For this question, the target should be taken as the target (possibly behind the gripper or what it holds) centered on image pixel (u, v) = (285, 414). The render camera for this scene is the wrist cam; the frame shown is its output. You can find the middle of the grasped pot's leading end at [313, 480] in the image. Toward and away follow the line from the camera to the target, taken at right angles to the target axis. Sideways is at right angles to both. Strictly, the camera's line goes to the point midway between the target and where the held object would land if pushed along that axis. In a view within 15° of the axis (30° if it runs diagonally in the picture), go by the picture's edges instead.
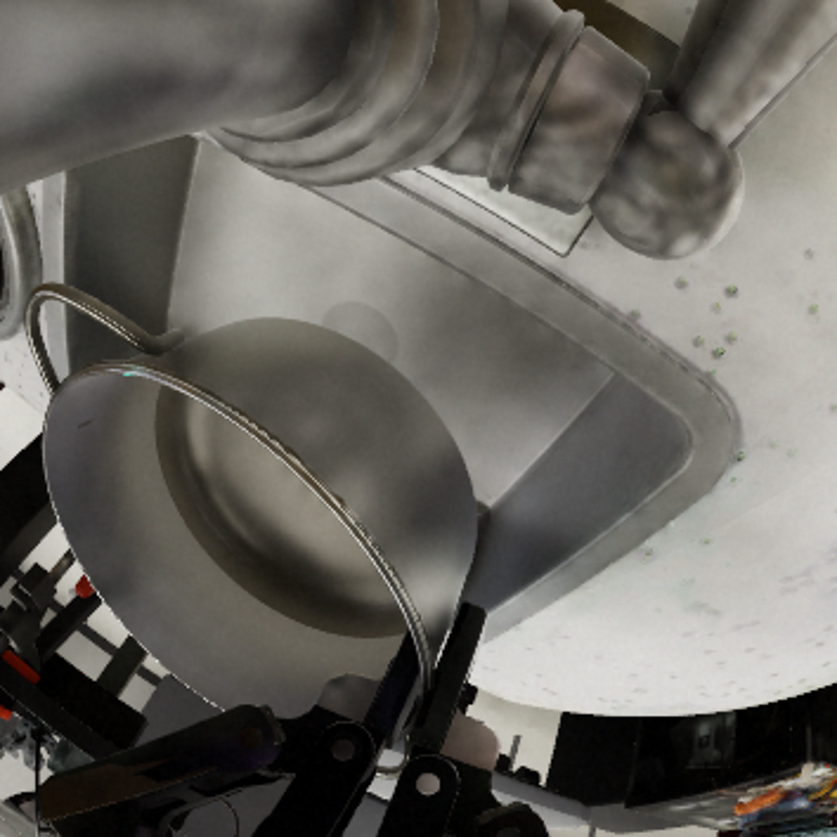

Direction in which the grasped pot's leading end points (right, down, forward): [0.42, -0.42, 0.80]
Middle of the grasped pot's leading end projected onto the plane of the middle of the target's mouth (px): [331, 453]
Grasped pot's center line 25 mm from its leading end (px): [272, 521]
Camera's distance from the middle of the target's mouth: 18.5 cm
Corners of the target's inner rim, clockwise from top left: [72, 88], [713, 442], [451, 638], [70, 400]
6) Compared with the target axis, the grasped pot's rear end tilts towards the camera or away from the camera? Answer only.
Towards
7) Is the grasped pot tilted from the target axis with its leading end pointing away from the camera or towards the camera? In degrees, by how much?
7° away
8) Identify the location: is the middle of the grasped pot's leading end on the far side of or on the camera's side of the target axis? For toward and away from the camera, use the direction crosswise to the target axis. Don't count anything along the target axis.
Far side
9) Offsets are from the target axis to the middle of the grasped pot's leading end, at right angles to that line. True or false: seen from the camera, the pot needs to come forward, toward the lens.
True
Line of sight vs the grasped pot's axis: 46°
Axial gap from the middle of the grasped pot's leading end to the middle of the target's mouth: 14.2 mm
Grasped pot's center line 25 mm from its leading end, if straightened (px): [278, 533]
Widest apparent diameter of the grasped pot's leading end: 305 px
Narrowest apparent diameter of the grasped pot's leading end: 218 px
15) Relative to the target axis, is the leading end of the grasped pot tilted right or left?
Right
